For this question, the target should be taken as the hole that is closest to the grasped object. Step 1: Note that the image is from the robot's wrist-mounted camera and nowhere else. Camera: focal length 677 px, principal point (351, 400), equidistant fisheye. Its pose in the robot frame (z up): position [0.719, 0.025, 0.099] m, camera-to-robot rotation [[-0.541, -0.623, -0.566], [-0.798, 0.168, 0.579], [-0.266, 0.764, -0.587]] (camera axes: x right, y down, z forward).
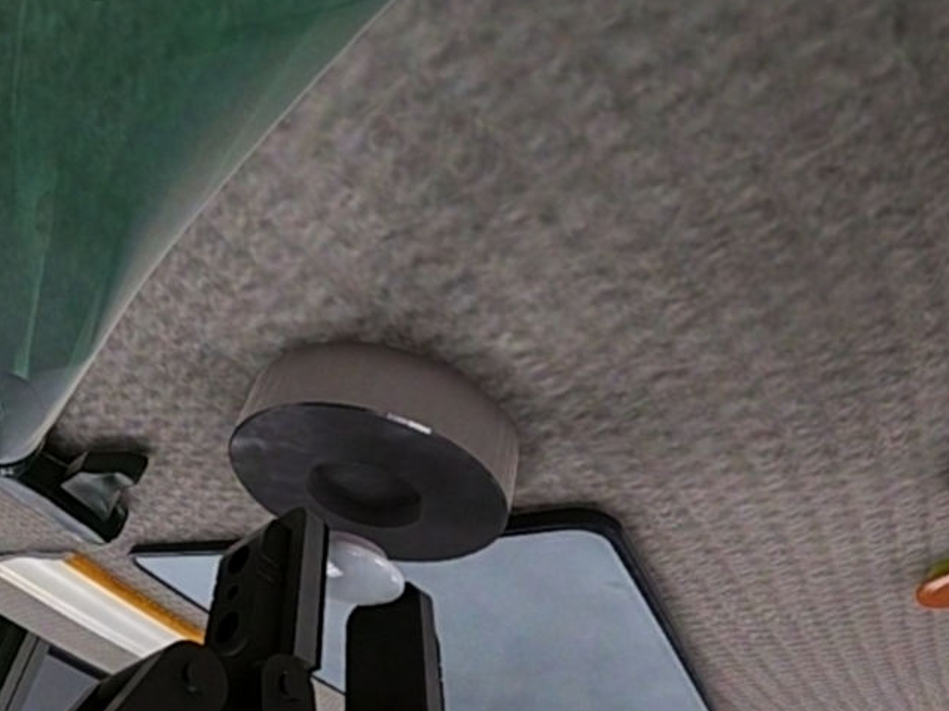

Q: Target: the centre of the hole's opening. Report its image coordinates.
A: (363, 496)
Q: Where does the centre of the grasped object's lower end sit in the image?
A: (346, 552)
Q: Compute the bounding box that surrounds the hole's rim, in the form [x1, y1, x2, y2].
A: [305, 461, 423, 527]
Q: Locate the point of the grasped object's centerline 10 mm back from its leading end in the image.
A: (335, 590)
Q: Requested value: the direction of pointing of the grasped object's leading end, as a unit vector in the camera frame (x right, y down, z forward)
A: [0.25, -0.75, 0.61]
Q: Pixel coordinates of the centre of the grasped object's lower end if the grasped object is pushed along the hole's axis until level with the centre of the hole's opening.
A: (365, 490)
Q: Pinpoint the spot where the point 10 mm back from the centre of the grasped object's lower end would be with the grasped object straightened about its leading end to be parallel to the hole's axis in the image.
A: (334, 590)
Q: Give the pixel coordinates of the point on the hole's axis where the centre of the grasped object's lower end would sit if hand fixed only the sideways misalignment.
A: (345, 557)
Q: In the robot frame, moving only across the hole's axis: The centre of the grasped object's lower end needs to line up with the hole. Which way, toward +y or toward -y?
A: +y
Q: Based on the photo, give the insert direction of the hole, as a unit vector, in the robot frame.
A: [0.00, 0.00, -1.00]
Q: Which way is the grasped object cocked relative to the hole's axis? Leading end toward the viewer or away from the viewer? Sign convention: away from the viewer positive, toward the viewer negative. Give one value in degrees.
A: 2
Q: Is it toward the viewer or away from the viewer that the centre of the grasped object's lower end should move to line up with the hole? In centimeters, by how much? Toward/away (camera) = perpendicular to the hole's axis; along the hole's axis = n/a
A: Away, 0.3 cm
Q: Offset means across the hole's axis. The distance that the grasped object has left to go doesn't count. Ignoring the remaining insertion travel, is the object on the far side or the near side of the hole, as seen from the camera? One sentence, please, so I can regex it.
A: It is on the near side.
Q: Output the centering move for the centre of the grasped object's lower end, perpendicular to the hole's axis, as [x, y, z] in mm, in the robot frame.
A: [-2.4, 2.1, 0.0]
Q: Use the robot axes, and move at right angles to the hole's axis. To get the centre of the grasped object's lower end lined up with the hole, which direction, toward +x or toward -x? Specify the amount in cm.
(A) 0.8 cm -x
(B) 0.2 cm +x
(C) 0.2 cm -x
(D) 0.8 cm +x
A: C
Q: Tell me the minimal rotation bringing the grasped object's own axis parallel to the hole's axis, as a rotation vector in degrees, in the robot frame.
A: [-1, -1, 0]
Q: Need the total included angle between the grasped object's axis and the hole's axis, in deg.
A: 2 deg
